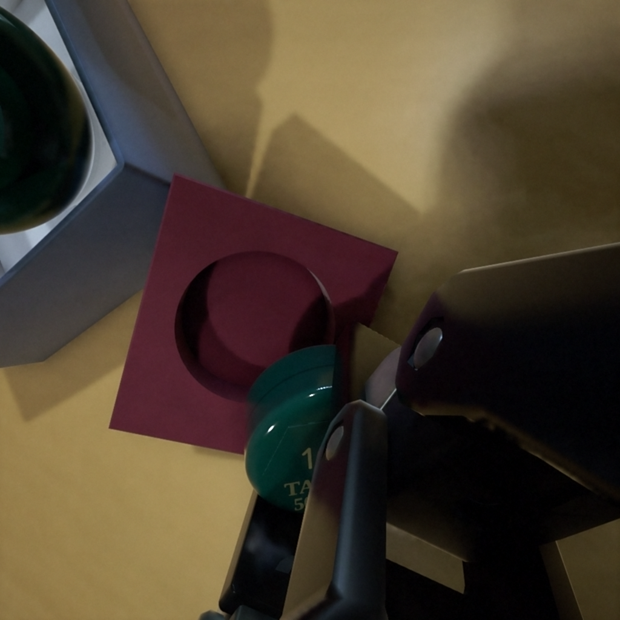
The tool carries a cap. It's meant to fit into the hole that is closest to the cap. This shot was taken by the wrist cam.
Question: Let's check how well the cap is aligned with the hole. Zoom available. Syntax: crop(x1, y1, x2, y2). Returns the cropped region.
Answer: crop(100, 130, 480, 510)
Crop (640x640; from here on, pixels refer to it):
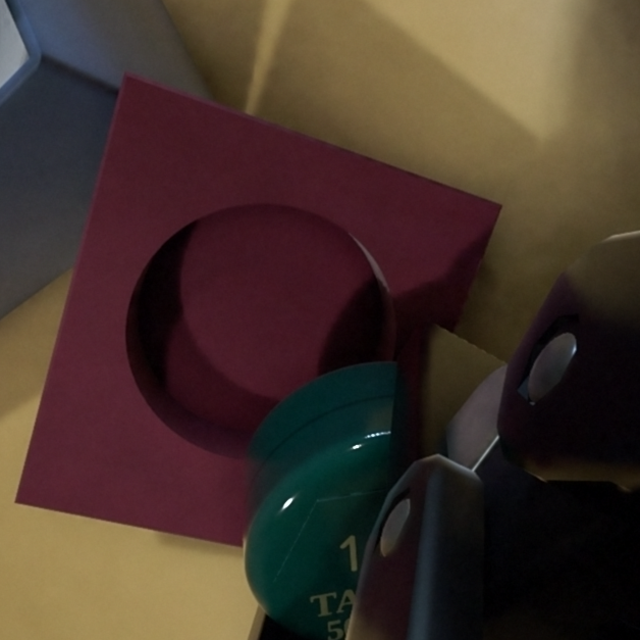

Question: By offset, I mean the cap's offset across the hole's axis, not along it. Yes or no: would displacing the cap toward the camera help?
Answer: Yes

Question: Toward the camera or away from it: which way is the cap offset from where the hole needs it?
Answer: Away

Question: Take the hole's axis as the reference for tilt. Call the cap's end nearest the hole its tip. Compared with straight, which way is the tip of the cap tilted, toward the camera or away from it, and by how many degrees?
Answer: Toward the camera, 14°

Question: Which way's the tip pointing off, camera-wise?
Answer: Toward the camera.
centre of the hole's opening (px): (265, 338)
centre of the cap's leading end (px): (368, 465)
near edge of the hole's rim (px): (228, 207)
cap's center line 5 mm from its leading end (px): (375, 487)
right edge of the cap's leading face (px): (487, 431)
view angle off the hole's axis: 17°
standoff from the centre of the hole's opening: 7 mm
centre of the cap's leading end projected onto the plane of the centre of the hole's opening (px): (360, 443)
